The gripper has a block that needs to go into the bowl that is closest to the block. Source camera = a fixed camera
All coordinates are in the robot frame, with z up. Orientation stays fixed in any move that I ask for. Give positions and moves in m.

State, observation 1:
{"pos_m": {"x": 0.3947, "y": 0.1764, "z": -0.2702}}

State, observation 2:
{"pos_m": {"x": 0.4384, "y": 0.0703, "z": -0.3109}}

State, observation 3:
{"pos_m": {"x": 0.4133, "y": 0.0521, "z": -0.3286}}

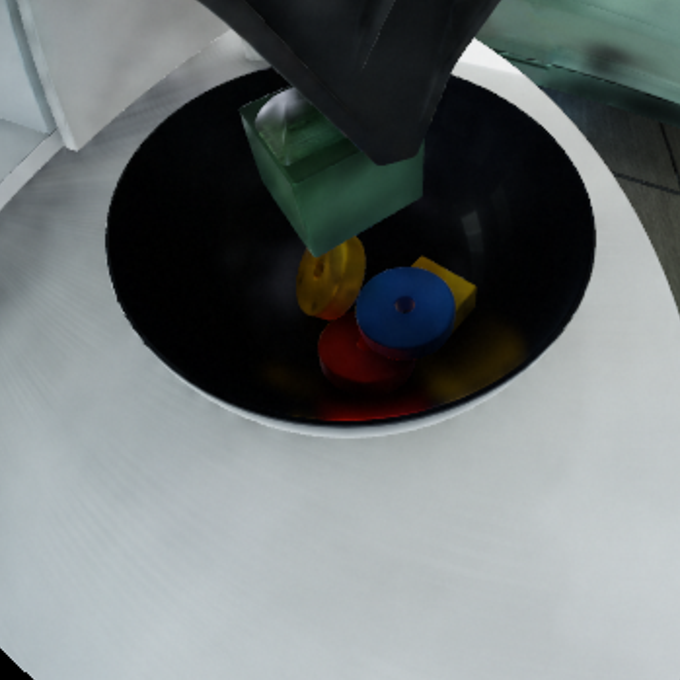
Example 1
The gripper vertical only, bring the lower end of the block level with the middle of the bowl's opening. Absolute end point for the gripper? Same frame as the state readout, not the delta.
{"x": 0.4133, "y": 0.0521, "z": -0.3323}
